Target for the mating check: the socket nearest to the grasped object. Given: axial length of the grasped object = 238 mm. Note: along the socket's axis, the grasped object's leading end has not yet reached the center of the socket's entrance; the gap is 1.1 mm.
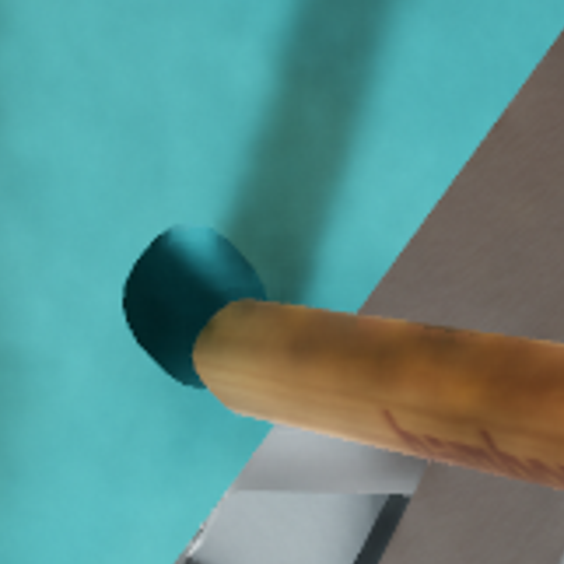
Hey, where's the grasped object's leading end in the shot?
[239, 356]
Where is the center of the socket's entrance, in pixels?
[196, 305]
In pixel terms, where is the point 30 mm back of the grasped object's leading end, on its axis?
[445, 395]
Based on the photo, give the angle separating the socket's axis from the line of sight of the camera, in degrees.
29.3°
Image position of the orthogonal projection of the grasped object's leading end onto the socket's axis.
[205, 304]
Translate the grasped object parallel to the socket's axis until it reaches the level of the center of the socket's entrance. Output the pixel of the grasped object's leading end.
[230, 357]
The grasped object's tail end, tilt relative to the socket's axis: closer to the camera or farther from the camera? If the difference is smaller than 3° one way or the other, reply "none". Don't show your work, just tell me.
Closer
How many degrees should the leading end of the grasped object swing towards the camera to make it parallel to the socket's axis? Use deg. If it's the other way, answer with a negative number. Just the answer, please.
7.0
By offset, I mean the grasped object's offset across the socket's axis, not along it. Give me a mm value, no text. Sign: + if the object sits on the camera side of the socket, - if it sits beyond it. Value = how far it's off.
-2.2
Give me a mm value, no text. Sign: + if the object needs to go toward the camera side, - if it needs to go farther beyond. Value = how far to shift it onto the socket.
2.2
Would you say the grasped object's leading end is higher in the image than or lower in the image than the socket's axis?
Lower
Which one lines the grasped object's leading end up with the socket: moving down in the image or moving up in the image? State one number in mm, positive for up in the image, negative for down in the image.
3.5
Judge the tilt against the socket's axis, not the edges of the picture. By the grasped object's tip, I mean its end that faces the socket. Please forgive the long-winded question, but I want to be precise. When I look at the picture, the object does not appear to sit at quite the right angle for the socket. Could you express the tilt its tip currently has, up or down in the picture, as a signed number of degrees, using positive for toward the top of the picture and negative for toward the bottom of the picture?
+6.2°
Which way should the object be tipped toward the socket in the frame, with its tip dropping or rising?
dropping
